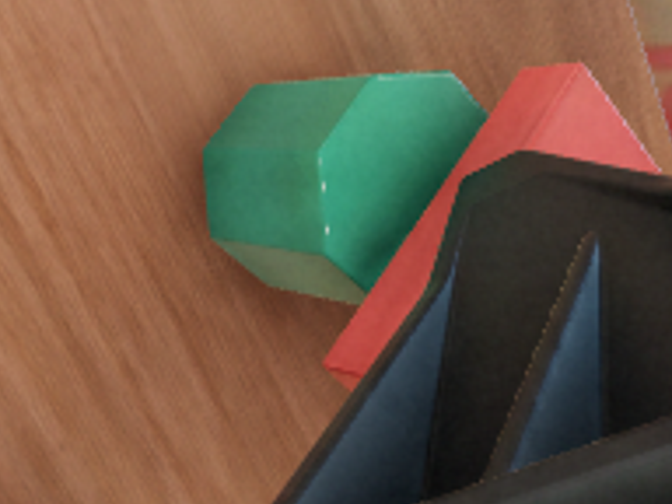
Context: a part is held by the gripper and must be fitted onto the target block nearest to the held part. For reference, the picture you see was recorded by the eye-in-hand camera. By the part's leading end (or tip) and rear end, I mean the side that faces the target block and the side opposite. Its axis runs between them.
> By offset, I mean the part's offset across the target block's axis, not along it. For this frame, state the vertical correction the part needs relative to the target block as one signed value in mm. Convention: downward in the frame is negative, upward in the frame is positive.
+10.4 mm

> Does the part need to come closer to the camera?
Yes.

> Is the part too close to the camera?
No.
